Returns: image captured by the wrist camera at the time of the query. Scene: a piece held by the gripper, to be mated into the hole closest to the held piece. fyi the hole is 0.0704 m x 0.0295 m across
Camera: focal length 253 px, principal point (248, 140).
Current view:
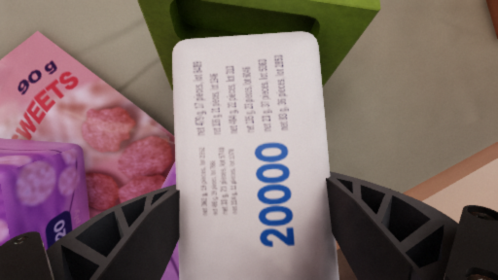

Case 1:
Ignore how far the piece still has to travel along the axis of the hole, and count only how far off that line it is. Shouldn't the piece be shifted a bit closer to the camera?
Yes

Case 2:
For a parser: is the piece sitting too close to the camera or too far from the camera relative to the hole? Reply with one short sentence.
It is too far from the camera.

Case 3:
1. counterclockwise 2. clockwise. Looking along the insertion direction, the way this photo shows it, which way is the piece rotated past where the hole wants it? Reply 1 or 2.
1

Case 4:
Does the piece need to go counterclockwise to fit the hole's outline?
No

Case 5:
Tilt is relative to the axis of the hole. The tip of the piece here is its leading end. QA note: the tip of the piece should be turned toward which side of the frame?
Right

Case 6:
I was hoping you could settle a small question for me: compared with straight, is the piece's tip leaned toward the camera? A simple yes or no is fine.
Yes

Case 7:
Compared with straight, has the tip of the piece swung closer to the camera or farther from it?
closer
